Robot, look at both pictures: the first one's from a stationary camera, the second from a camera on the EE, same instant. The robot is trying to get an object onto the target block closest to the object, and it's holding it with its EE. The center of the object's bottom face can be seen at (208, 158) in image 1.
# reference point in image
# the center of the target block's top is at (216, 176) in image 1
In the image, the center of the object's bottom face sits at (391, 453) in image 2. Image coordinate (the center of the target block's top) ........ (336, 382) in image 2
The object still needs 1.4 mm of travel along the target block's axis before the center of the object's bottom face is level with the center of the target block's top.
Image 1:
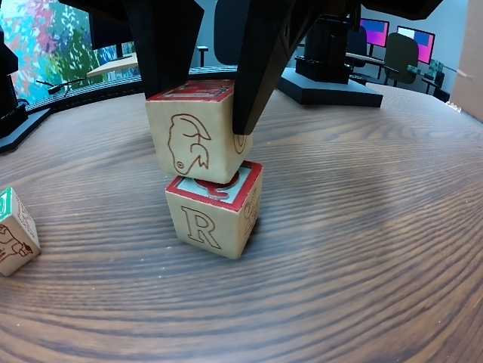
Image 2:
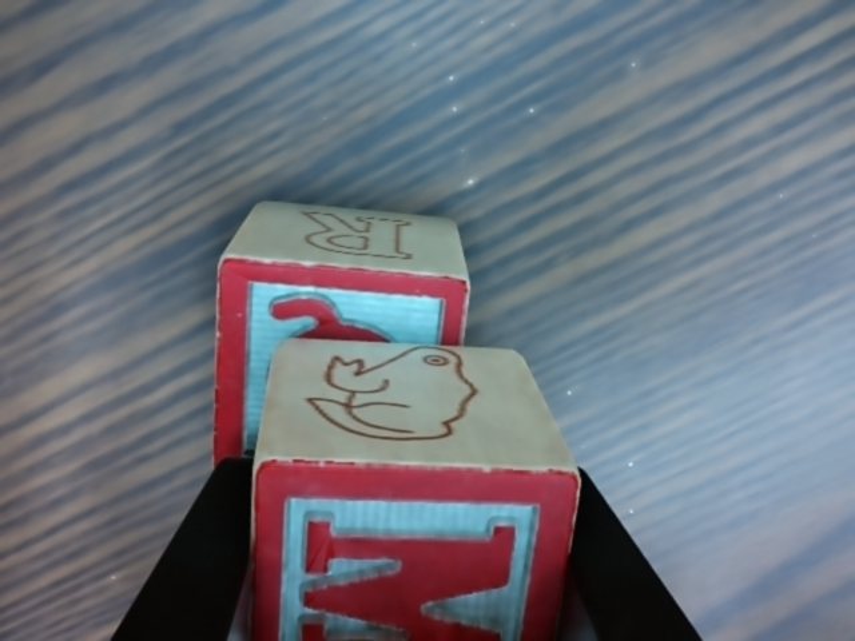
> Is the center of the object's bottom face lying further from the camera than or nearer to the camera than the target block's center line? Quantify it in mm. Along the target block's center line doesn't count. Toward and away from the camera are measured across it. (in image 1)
10.9 mm further
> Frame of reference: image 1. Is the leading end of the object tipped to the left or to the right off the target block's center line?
right
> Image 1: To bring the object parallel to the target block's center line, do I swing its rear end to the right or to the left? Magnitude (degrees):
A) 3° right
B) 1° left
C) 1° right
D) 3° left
A
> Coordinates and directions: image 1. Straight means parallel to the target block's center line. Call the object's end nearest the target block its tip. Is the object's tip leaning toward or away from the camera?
It's leaning toward the camera.
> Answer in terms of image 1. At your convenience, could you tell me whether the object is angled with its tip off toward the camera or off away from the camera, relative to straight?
Toward
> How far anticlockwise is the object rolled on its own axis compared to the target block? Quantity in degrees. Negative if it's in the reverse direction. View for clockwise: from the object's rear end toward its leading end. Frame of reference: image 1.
+1
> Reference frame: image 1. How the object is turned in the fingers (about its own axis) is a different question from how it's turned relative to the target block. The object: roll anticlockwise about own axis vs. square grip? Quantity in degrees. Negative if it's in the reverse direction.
-1
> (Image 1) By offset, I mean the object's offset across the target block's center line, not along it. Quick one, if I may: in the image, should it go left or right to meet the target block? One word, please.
right
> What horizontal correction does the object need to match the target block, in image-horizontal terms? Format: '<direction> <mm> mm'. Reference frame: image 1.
right 2.5 mm
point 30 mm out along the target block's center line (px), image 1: (212, 100)
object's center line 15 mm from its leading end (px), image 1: (204, 125)
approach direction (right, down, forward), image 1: [-0.02, 0.78, 0.62]
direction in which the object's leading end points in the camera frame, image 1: [0.04, 0.80, 0.60]
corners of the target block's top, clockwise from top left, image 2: (215, 252), (473, 276), (445, 499), (209, 481)
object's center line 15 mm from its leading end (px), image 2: (398, 518)
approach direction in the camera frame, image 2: [-0.03, -0.34, 0.94]
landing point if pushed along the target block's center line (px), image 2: (391, 447)
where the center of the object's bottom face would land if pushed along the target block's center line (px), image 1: (209, 161)
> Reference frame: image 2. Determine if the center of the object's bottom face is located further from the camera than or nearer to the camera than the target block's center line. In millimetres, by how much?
8.4 mm further
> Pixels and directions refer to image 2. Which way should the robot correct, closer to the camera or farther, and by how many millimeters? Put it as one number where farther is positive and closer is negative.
-8.4 mm
